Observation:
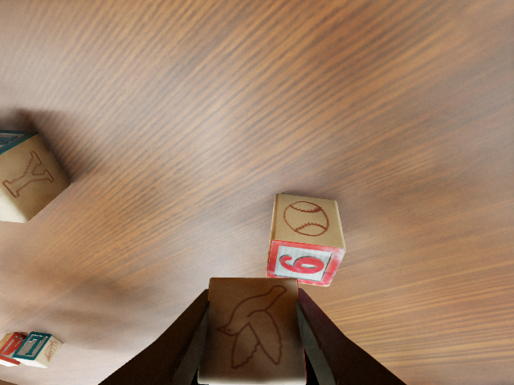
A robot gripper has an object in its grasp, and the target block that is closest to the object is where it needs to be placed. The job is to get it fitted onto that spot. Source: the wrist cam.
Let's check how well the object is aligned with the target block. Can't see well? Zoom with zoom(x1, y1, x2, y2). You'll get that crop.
zoom(140, 115, 410, 385)
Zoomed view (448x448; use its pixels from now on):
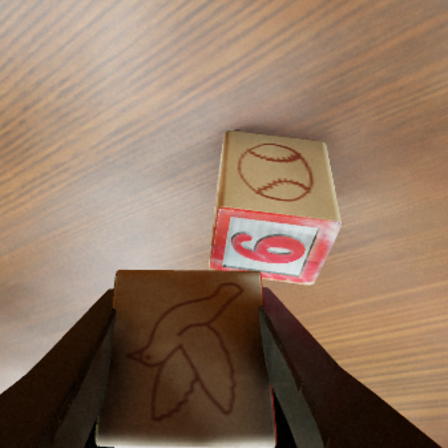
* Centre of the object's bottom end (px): (189, 288)
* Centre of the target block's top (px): (269, 250)
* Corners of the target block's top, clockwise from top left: (216, 206), (345, 222), (314, 287), (207, 272)
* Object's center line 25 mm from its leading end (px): (187, 417)
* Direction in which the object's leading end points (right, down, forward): [0.01, -0.79, 0.61]
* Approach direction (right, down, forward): [0.12, -0.64, 0.76]
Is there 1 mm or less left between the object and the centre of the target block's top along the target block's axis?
No
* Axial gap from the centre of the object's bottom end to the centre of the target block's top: 13.2 mm
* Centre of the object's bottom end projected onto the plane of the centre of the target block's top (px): (195, 241)
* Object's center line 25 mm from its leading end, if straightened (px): (172, 411)
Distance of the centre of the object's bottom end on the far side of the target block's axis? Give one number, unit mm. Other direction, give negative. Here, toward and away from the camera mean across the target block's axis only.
-1.0
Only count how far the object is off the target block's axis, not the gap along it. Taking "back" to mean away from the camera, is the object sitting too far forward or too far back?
too far forward
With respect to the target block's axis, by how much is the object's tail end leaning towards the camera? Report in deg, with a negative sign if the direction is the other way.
-12.5
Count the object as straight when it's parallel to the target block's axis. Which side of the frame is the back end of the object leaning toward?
Right
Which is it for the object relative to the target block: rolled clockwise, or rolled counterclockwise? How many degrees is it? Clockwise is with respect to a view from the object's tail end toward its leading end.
Counterclockwise, 2.2°
